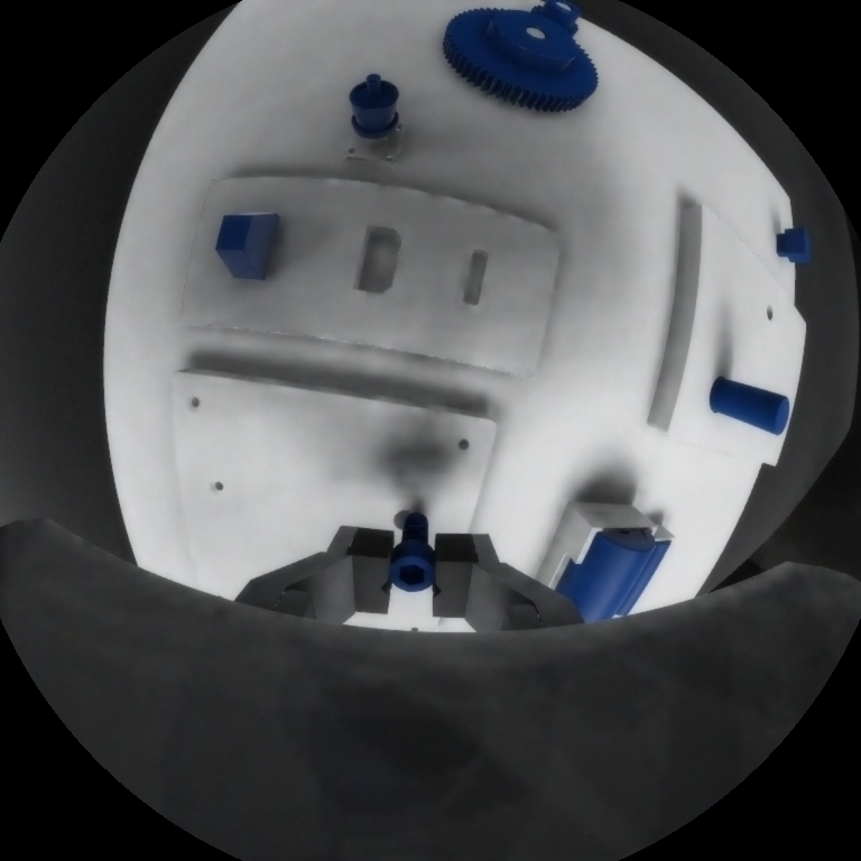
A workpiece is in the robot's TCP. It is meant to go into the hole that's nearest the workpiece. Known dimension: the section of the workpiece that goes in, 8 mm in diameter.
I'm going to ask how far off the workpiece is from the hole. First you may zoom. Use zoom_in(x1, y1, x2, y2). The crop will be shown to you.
zoom_in(340, 480, 460, 600)
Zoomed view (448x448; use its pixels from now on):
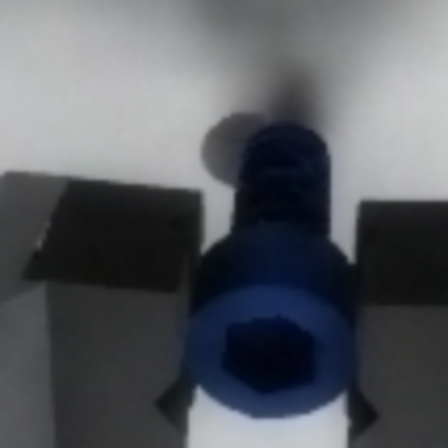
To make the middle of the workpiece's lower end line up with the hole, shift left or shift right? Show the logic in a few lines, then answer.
Leading end at [285, 158], hole at [246, 151]
Gap along the axis ≈ 2.8 mm
Pushed straight in, it lands at [283, 142]
Its miss has a component of 37.7 px right
Scale that way ≈ 10.92 px/mm
Offset = 37.7 / 10.92 = 3.5 mm
=> left
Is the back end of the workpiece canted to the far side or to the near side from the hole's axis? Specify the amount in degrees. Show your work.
If it were straight, the workpiece would be seen about 34° from end-on
It's seen about 30° from end-on
Its back end leans 34 - 30 = 4° to the near side, so its leading end points to the far side
=> near side, 4 degrees
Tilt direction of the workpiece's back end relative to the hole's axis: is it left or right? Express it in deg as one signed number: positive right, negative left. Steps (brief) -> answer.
Leading end at [285, 158]
20 mm back along its center line: [276, 287]
If it were straight, that would be at [308, 301]
The difference has a component of 29.8 px left
At about 13.32 px/mm, that's 29.8 / 13.32 = 2.2 mm
Its back end leans asin(2.2 / 20) = 6° that way, so its leading end points right
=> -6
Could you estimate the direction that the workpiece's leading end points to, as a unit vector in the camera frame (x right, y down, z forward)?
[0.00, -0.23, 0.97]
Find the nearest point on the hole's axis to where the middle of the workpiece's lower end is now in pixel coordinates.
[248, 168]
